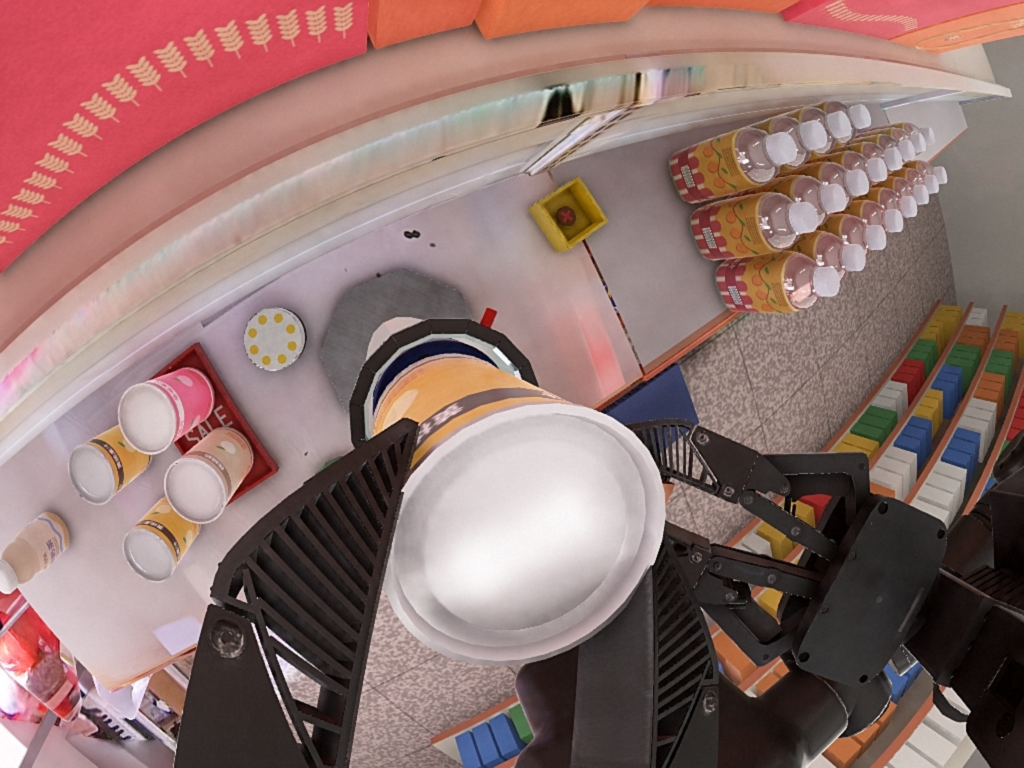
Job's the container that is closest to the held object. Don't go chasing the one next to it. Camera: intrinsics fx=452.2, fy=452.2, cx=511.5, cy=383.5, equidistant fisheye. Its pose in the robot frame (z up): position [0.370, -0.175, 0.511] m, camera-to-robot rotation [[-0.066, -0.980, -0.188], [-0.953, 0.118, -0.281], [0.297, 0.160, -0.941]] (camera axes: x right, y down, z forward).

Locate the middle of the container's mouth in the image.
(449, 418)
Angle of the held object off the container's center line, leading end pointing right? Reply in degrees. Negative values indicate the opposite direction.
-1
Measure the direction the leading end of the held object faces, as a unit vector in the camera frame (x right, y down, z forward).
[-0.31, -0.16, 0.94]
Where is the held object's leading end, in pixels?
(451, 432)
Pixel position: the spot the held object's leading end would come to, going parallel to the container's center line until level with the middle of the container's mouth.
(449, 430)
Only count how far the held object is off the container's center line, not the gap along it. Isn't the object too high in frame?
No
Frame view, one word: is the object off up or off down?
down
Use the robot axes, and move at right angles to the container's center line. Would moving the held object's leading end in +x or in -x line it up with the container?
+x
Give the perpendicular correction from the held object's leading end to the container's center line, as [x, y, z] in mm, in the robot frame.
[4.7, -0.6, 0.0]
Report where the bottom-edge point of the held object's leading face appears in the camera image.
(453, 504)
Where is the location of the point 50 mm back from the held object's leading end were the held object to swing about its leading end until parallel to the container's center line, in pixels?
(481, 478)
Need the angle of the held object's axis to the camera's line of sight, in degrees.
19 deg
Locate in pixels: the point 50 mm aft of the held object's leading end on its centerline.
(483, 478)
